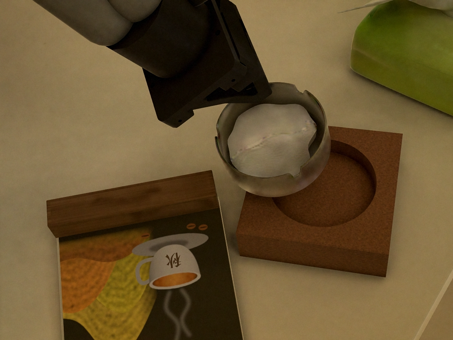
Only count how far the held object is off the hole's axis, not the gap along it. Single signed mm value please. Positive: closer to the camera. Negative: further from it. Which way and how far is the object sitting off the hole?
-10.9
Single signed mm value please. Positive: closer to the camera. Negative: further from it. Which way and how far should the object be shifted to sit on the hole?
10.9
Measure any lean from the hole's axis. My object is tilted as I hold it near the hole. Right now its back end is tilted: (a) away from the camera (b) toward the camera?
b
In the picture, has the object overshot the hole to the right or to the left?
It has overshot to the left.
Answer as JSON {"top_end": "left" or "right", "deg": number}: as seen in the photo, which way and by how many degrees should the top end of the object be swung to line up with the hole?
{"top_end": "right", "deg": 7}
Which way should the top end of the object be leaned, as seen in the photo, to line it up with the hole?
Right
